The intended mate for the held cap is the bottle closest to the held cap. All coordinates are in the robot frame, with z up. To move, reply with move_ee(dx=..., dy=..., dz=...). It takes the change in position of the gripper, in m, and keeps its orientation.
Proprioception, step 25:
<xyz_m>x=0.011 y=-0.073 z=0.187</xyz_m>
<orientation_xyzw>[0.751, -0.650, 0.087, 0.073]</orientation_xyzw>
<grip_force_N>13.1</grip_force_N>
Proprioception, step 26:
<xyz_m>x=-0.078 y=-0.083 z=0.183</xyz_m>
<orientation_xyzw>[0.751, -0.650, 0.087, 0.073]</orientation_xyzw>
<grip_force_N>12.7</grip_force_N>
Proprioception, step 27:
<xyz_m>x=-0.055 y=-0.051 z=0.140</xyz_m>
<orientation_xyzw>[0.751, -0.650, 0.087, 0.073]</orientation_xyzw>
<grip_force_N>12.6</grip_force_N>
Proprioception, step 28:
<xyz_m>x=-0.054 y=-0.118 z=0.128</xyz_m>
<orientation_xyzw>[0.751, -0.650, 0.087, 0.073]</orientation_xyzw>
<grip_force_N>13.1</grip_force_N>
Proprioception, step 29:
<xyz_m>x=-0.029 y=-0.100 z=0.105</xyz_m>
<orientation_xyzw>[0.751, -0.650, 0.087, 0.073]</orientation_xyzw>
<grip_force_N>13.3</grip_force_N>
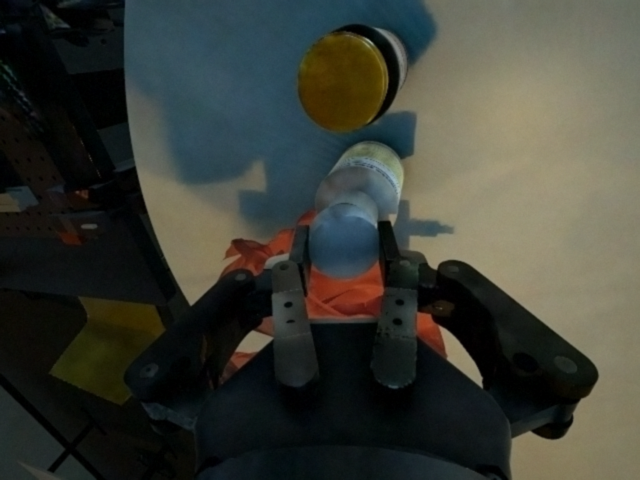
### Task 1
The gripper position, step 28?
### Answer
x=-0.054 y=-0.118 z=0.128
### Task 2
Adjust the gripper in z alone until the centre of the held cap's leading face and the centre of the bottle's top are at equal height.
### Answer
move_ee(dx=0.000, dy=0.000, dz=-0.011)
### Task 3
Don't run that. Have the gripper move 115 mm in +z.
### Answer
move_ee(dx=0.000, dy=0.000, dz=0.115)
